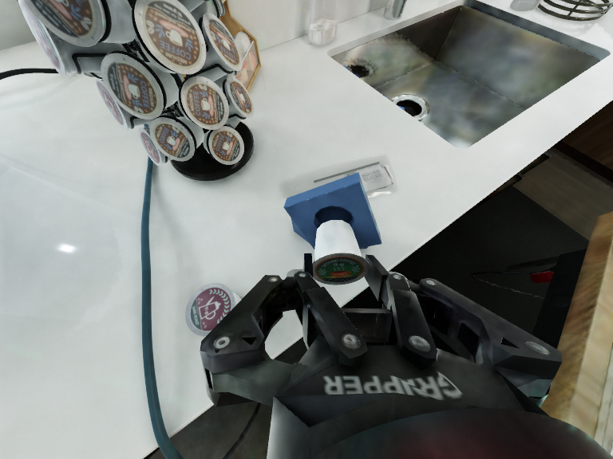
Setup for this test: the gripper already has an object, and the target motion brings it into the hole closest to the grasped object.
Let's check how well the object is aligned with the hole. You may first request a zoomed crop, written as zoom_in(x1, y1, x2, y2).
zoom_in(280, 180, 390, 290)
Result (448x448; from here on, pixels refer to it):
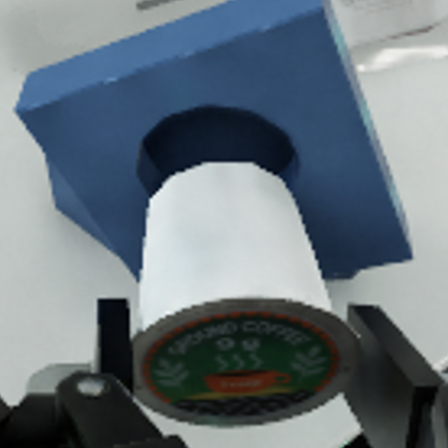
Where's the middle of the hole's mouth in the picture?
(216, 169)
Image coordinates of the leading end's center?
(219, 212)
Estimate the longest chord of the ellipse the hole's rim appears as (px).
164 px
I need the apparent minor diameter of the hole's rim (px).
118 px
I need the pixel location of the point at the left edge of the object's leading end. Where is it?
(145, 215)
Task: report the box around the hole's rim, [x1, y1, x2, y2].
[136, 105, 300, 225]
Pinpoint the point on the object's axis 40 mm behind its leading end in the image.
(236, 347)
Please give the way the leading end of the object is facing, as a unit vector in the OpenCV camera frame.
[0.01, -0.72, 0.70]
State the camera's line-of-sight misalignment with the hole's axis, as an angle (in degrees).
43°
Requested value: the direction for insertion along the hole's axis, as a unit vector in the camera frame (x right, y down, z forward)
[0.15, -0.71, 0.69]
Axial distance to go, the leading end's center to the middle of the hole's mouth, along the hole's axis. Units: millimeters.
3 mm
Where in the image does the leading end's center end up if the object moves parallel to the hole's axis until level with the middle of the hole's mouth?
(220, 204)
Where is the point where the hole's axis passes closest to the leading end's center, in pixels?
(215, 178)
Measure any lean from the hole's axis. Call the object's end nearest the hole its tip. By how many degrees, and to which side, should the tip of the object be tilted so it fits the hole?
8° to the right
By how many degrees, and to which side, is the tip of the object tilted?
8° to the left
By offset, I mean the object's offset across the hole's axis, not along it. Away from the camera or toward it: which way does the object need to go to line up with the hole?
toward
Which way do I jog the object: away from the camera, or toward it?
toward
